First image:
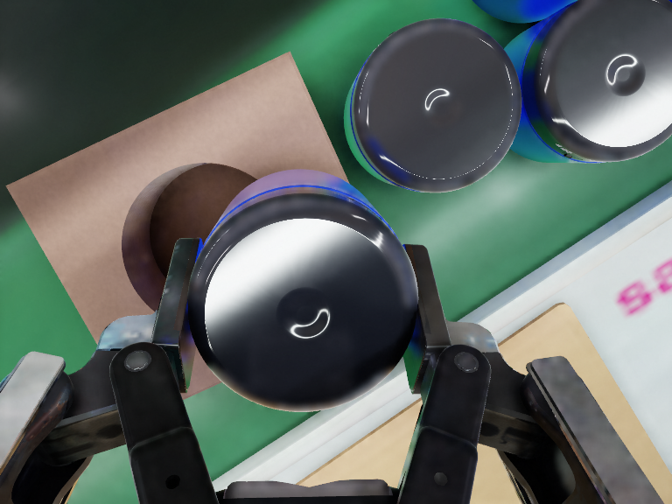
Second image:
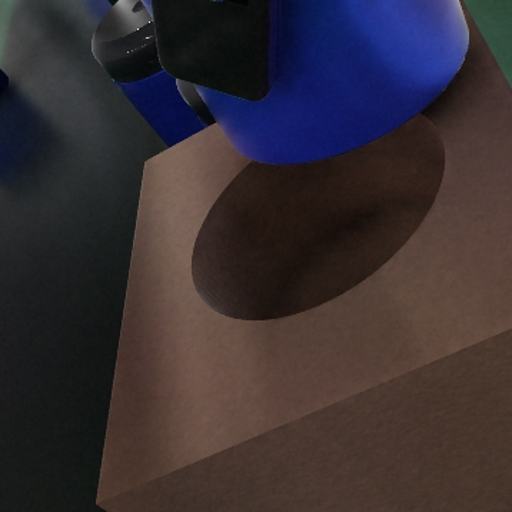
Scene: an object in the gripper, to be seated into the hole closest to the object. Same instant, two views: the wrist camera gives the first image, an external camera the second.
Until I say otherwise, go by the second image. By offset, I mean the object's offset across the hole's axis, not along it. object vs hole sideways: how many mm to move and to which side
20.7 mm, left

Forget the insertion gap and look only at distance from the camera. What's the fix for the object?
Move it toward the camera.

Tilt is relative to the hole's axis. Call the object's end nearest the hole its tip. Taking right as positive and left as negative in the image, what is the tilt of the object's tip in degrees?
-6°
